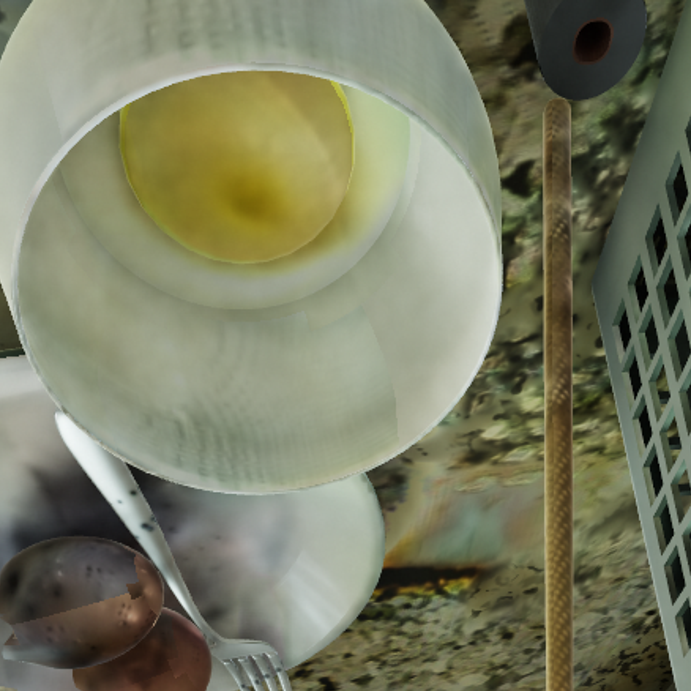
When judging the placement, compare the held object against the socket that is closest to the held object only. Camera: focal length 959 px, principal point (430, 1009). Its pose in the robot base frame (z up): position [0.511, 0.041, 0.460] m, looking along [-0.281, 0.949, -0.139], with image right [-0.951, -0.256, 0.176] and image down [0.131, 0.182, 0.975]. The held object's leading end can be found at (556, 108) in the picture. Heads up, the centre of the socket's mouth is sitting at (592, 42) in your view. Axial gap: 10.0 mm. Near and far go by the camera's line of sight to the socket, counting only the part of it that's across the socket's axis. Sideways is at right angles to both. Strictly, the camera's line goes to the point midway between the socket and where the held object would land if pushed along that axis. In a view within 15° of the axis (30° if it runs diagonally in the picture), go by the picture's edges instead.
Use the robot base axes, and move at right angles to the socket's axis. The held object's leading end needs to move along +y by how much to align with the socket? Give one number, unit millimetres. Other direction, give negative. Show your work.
Move right ≈ 9.0 mm, along [-0.80, -0.60, 0.00]
Move to the far side ≈ 0.5 mm, along [-0.60, 0.80, 0.00]
y: 9.0 × -0.6 + 0.5 × 0.8 = -5.0 mm
So: -5.0
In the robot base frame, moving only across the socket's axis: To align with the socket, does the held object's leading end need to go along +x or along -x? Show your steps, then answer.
Move right ≈ 9.0 mm, along [-0.80, -0.60, 0.00]
Move to the far side ≈ 0.5 mm, along [-0.60, 0.80, 0.00]
x: 9.0 × -0.8 + 0.5 × -0.6 = -7.5 mm
So: -x
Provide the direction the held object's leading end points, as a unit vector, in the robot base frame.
[-0.15, -0.12, -0.98]
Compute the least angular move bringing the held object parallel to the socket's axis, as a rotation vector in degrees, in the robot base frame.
[7, -9, 0]
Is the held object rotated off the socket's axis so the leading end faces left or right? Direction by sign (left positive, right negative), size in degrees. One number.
-11
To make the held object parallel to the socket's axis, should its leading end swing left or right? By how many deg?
Left, 11°
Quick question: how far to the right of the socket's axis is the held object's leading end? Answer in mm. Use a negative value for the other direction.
-9.0
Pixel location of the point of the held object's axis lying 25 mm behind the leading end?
(557, 230)
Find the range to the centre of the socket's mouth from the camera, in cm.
26.3 cm
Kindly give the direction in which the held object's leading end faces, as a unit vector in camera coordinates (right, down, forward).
[0.00, -1.00, 0.07]
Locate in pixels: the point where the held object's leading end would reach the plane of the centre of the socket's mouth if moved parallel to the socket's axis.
(547, 65)
